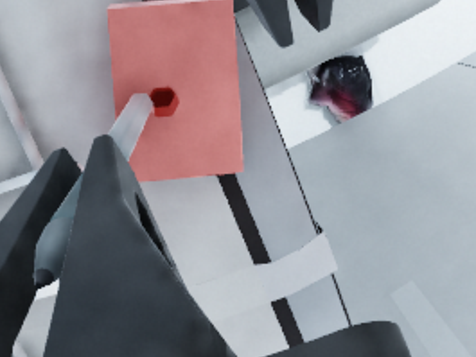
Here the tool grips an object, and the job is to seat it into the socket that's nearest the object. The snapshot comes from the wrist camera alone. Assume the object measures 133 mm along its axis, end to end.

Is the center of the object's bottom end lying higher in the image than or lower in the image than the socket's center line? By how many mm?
higher, 0.3 mm

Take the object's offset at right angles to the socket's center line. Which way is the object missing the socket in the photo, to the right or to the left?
It's missing it to the left.

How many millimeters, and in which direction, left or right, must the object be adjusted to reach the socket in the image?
8.0 mm, right

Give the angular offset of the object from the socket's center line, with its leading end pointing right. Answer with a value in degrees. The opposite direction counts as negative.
7

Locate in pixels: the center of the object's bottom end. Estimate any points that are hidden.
(140, 104)

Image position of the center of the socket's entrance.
(163, 102)

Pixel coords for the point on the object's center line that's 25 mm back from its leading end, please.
(131, 121)

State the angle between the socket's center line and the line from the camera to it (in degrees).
12°

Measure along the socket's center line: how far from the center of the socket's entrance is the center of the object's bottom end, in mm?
Can't tell exactly from nearly end-on: about 0 to 23 mm. A side view would settle it.

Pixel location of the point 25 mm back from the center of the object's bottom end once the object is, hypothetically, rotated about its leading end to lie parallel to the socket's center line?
(142, 120)

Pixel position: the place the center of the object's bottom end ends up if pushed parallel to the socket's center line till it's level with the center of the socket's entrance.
(140, 101)

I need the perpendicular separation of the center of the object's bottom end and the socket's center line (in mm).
8.0 mm
